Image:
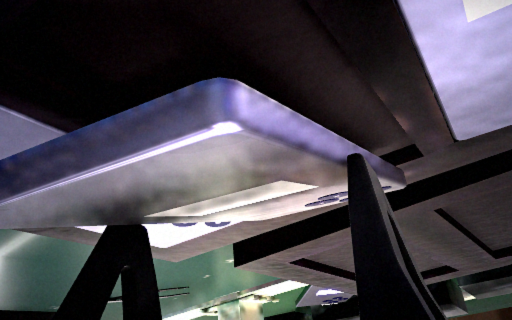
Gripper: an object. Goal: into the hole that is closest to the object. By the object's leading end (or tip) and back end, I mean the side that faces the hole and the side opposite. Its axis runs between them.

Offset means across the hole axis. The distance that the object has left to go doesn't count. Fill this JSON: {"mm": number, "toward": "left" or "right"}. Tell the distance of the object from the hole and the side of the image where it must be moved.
{"mm": 7, "toward": "right"}
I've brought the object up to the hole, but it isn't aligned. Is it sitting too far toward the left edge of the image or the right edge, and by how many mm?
The left edge, 7 mm
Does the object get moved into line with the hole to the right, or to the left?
right
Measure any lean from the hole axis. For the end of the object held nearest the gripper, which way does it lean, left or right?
right
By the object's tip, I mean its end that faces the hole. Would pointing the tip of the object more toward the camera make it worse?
Yes
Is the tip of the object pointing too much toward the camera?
Yes
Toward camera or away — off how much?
5 mm toward the camera.
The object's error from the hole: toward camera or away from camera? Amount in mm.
Toward camera, 5 mm.
